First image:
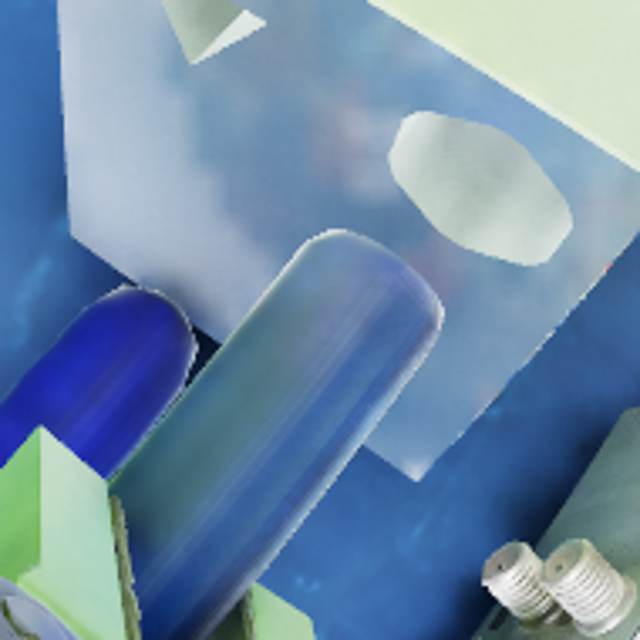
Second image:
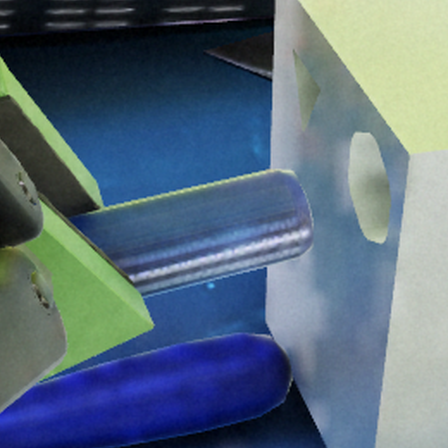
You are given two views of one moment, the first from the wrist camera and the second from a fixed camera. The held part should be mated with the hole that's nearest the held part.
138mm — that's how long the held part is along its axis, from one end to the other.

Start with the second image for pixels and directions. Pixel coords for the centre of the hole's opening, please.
(368, 187)
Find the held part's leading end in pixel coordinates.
(305, 208)
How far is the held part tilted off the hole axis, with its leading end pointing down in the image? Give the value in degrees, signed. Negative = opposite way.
-6
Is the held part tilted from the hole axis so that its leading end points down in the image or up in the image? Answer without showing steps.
Up
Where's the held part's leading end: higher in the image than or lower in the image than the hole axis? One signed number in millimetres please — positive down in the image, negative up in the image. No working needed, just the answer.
+2
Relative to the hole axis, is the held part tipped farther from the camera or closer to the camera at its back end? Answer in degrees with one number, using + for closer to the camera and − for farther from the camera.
-6
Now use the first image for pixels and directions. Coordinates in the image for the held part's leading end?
(388, 271)
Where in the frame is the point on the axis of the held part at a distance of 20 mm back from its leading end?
(257, 440)
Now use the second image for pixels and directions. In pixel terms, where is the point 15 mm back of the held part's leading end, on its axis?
(218, 229)
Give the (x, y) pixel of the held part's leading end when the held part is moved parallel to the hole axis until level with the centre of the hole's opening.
(360, 201)
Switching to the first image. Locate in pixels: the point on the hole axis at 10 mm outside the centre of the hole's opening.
(424, 267)
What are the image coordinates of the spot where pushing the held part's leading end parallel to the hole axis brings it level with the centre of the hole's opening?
(440, 199)
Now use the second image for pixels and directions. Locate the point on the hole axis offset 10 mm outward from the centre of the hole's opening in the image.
(311, 195)
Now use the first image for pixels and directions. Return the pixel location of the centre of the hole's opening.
(477, 191)
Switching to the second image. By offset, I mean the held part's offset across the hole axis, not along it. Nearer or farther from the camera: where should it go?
nearer
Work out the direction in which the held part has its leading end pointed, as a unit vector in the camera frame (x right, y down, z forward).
[0.92, -0.27, 0.29]
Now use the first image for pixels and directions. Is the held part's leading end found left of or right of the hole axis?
Left
